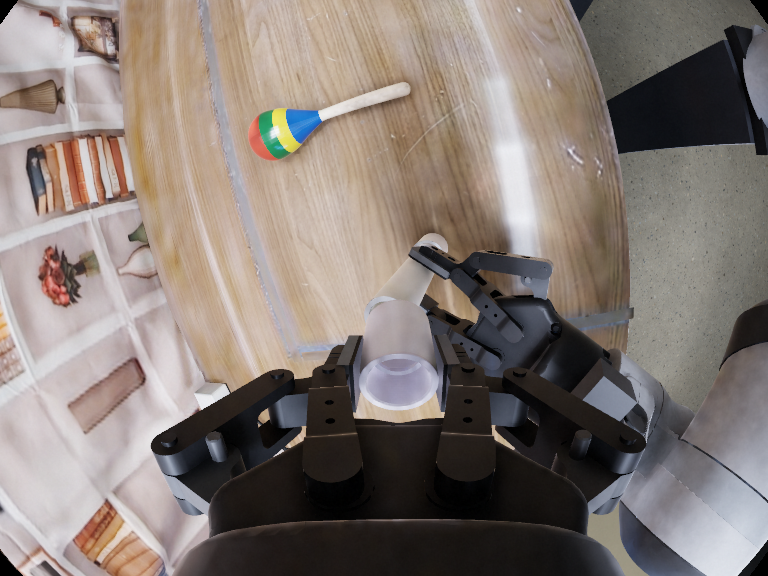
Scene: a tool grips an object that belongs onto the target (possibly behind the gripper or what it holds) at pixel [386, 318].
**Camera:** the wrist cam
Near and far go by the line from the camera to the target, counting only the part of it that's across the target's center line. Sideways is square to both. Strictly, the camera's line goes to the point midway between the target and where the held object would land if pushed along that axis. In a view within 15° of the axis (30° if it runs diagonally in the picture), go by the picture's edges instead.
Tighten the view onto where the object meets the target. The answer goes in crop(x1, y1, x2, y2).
crop(310, 270, 460, 420)
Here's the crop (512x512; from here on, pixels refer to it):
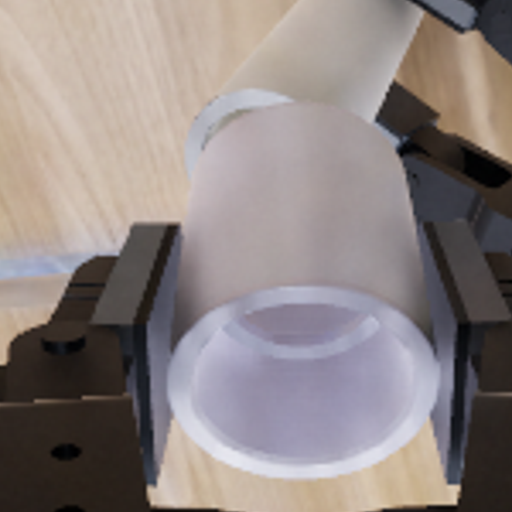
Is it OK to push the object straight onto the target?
Not yet. Swing the object's tail end 16° left, pivoting on its leading end. Move the object 7.6 mm left and 4.4 mm to the far side. Then guide it straight on.
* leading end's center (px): [298, 195]
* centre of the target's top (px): [260, 166]
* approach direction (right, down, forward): [0.28, -0.33, 0.90]
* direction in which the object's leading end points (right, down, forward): [0.02, -0.45, 0.89]
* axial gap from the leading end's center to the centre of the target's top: 9.1 mm
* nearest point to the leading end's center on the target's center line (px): [244, 190]
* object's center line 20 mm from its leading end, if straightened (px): [263, 257]
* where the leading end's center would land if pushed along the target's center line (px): [312, 170]
